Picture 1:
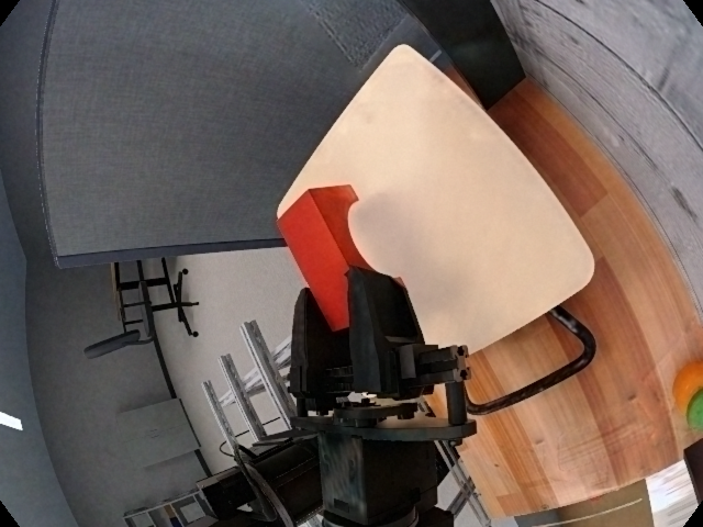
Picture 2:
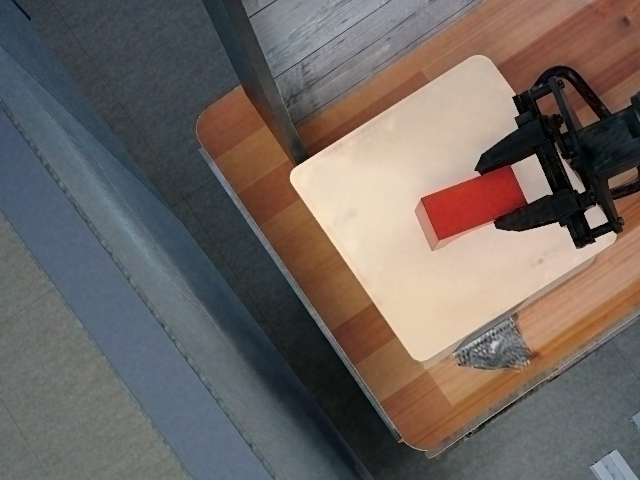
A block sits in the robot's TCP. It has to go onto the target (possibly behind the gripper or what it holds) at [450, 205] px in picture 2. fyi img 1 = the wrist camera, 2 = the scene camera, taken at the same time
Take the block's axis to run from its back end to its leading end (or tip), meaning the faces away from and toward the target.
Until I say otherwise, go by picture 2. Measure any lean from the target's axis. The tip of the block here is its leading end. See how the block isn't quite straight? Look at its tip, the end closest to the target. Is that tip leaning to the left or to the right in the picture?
Left
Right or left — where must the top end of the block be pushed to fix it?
It must be pushed to the left.
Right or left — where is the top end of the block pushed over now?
It is pushed over to the right.
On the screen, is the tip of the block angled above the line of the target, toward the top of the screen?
No
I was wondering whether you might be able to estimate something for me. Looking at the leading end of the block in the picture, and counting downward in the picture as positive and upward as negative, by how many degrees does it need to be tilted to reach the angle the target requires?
-3.4°
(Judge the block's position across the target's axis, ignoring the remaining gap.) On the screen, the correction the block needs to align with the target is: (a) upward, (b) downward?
(a) upward
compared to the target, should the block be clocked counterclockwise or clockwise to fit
counterclockwise
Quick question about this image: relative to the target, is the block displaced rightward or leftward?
It's displaced rightward.
